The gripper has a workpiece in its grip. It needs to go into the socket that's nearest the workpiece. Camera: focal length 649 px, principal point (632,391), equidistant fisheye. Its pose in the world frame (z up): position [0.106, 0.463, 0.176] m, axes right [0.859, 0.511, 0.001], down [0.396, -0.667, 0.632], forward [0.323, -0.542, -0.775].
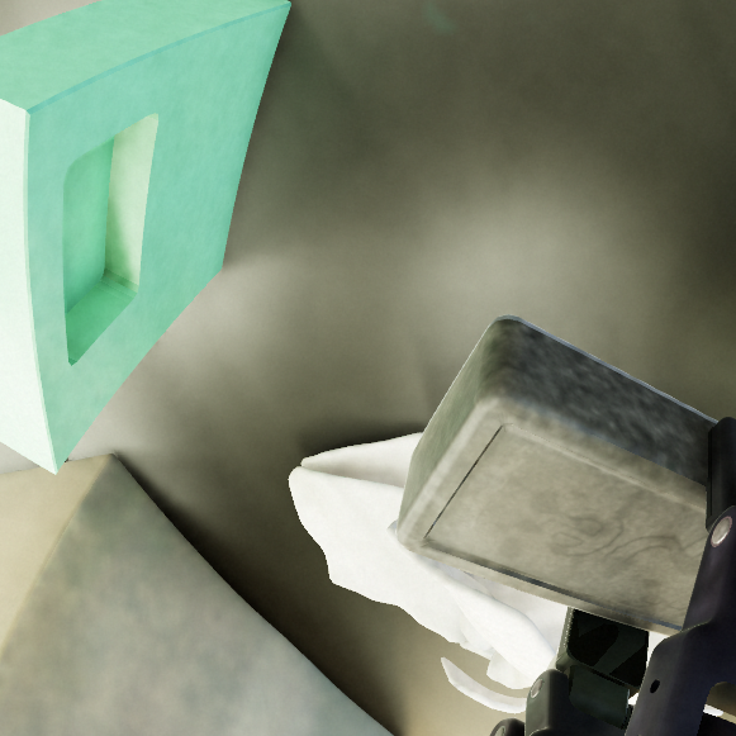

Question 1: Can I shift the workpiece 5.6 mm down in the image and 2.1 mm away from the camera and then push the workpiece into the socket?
Not yet. That move goes the wrong way. Tilt the workpiece's tail end 5° towards the camera, pivoting on its leading end. Roll it 6° counterclockwise, as seen from its tail end. Move the workpiece 5.6 mm up in the image and 2.1 mm away from the camera. Then guide it straight in.

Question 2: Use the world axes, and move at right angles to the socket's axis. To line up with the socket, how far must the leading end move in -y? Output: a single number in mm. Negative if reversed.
-2.6

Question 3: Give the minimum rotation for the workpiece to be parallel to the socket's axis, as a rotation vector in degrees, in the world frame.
[0, -3, 4]

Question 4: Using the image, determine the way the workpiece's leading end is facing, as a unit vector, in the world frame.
[-1.00, 0.08, 0.05]
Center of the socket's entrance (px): (106,242)
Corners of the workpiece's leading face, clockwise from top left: (496,308), (482,387), (387,539), (408,453)
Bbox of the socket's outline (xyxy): [64, 108, 160, 371]
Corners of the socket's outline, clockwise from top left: (64,166), (160,108), (138,295), (68,371)
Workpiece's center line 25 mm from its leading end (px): (540,471)
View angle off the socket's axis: 61°
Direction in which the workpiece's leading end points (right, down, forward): [-0.82, -0.42, -0.40]
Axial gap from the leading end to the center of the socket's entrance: 88.3 mm
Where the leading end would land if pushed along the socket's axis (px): (92,263)
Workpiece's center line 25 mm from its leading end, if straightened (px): (543,469)
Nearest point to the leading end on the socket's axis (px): (447,401)
